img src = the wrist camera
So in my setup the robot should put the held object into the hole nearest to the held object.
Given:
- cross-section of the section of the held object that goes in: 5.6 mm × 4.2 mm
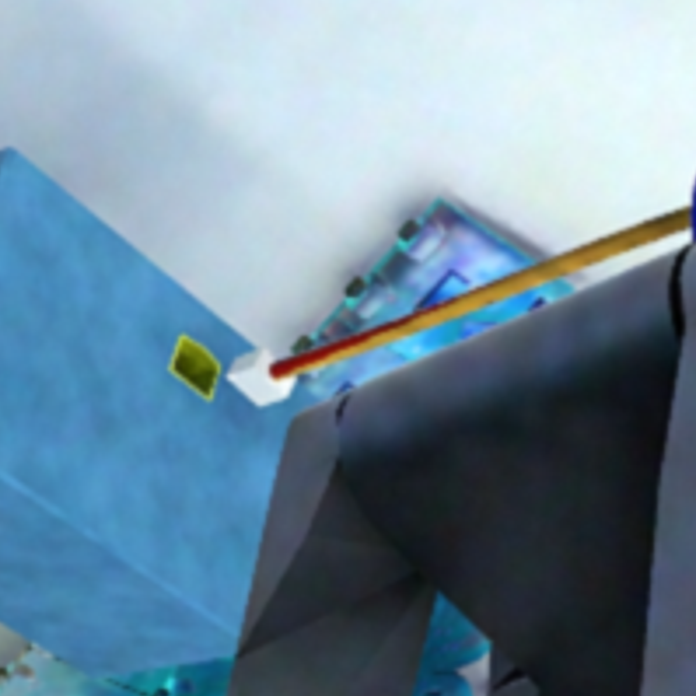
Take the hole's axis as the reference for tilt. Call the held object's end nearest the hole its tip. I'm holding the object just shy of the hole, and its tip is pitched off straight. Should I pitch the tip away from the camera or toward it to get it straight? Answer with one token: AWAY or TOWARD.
TOWARD

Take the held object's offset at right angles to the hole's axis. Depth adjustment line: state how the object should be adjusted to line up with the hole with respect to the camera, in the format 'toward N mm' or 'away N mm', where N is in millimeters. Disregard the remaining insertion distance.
toward 1.7 mm

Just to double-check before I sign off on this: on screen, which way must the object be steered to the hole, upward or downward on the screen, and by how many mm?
Upward, 3.1 mm

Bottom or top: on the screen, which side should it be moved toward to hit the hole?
top

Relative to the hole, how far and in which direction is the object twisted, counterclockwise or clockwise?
It's twisted 10° clockwise.
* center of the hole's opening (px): [196, 365]
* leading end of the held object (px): [248, 380]
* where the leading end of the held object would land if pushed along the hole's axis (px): [212, 389]
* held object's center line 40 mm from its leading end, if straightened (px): [530, 313]
